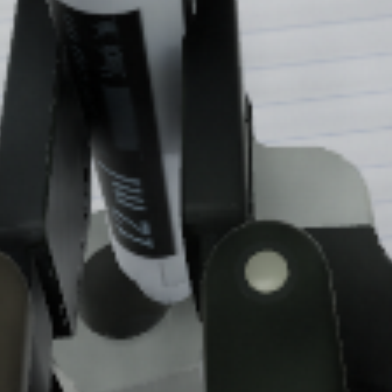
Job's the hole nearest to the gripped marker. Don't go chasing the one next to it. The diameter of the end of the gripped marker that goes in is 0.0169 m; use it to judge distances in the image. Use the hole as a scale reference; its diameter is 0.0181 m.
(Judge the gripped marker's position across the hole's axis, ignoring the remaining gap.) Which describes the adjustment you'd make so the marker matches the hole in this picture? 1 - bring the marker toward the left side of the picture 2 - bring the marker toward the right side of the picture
1

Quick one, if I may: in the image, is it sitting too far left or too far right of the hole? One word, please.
right

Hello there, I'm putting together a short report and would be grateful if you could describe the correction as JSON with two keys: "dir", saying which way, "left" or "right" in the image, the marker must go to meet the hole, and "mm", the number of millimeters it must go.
{"dir": "left", "mm": 8}

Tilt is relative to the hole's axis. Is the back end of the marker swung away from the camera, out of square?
No

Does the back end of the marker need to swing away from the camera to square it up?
Yes
